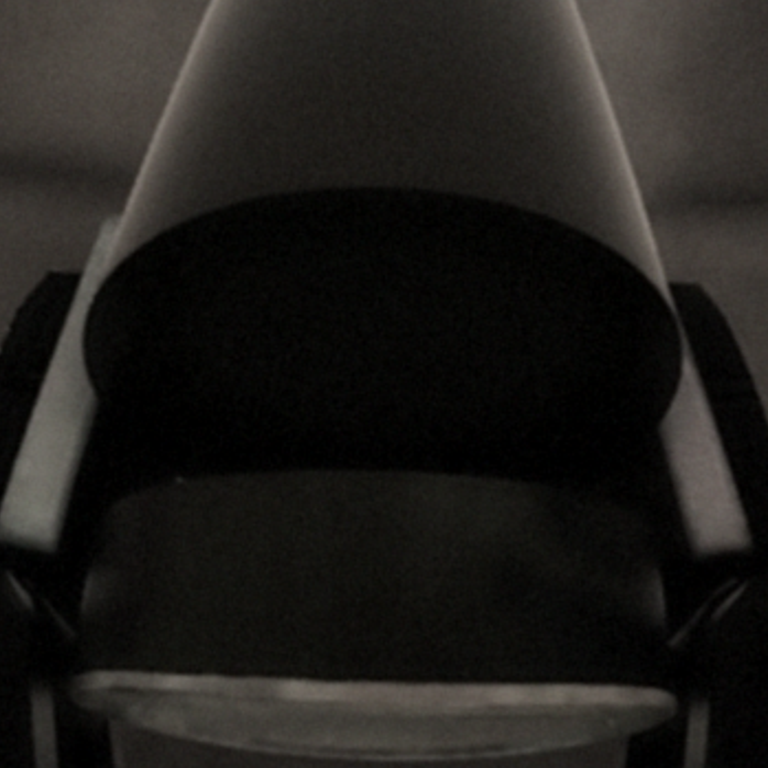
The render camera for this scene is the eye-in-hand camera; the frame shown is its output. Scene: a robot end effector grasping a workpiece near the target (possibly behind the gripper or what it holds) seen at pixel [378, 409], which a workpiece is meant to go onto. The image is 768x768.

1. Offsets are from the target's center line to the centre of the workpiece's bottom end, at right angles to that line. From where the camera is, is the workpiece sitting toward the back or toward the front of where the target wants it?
back
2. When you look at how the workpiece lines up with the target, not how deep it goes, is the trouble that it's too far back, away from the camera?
Yes
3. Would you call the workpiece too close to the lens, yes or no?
No
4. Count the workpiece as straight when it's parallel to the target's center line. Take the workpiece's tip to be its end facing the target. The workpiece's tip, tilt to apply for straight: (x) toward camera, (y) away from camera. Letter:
y
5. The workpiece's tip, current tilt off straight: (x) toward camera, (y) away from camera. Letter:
x
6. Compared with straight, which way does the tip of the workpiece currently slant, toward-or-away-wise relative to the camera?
Toward the camera
